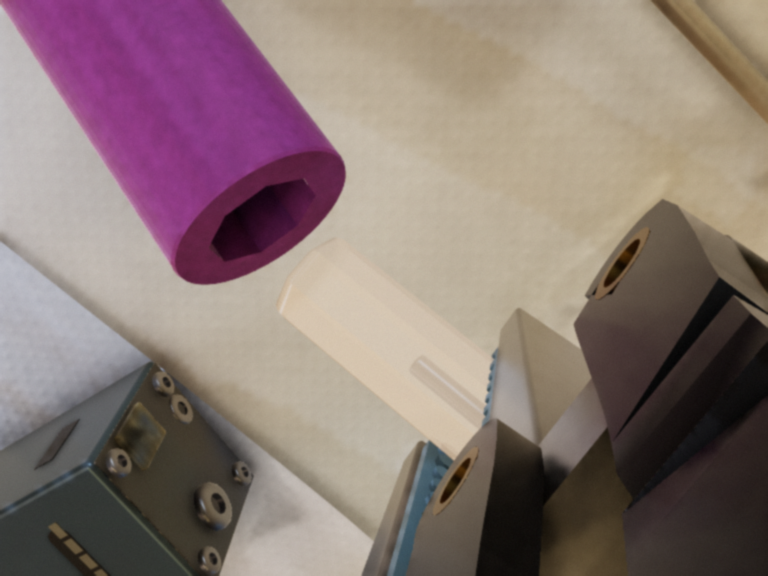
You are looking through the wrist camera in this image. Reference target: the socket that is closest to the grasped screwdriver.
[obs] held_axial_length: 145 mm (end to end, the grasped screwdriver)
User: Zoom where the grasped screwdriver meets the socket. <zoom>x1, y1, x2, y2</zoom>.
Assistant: <zoom>180, 90, 580, 490</zoom>
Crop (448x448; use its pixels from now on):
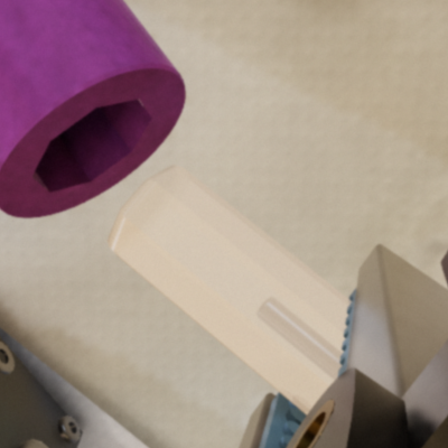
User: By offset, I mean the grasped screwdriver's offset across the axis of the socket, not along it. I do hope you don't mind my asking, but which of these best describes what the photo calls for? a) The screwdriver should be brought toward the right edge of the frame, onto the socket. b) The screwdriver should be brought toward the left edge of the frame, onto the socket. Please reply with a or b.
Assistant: b
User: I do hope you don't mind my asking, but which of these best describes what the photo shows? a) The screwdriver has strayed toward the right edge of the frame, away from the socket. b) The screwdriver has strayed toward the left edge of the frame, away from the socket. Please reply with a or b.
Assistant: a
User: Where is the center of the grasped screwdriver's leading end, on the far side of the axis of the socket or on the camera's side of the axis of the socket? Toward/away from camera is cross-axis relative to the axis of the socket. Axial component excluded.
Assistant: Far side
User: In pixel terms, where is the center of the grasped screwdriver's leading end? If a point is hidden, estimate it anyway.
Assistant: (141, 205)
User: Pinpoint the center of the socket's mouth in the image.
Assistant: (93, 146)
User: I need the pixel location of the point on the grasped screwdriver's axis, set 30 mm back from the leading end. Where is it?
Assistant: (309, 343)
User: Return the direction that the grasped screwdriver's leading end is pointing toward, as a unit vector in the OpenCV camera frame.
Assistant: [-0.75, -0.60, 0.25]
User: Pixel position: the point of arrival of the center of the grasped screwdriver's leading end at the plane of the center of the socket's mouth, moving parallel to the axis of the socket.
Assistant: (116, 170)
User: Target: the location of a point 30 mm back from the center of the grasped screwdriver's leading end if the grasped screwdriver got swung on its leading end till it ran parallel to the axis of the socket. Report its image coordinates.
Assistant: (267, 382)
